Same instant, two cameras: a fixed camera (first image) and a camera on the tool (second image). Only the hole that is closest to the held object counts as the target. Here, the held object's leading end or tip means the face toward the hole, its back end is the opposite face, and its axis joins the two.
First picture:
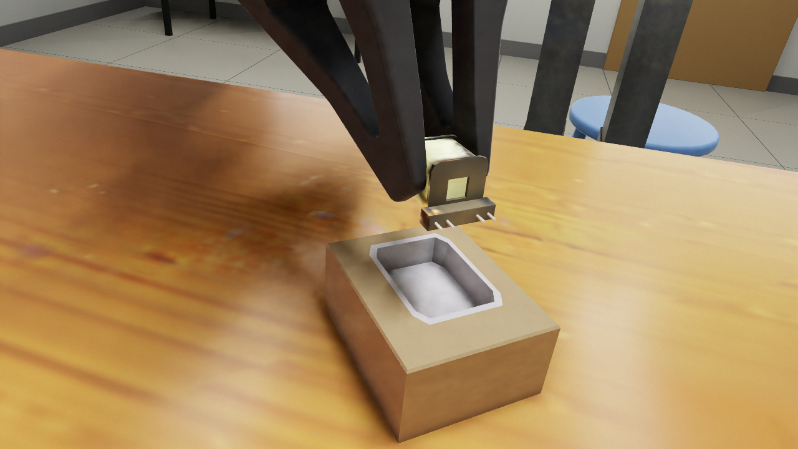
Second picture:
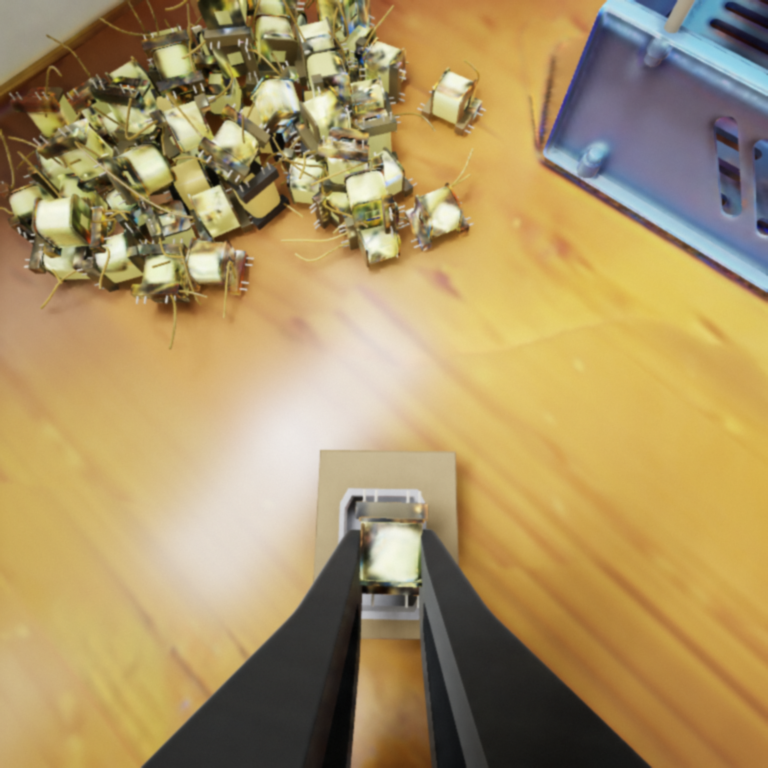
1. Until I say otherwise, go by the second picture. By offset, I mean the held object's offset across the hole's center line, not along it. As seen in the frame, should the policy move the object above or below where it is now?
Below
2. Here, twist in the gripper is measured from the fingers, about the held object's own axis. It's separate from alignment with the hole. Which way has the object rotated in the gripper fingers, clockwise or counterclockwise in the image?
Clockwise
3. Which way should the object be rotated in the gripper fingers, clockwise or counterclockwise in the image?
Counterclockwise
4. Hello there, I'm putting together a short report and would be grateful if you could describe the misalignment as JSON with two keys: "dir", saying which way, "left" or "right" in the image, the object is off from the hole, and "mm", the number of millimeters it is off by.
{"dir": "right", "mm": 2.6}
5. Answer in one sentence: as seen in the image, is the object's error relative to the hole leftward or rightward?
Its error is rightward.
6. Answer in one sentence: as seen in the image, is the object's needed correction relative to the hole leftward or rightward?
Its needed correction is leftward.
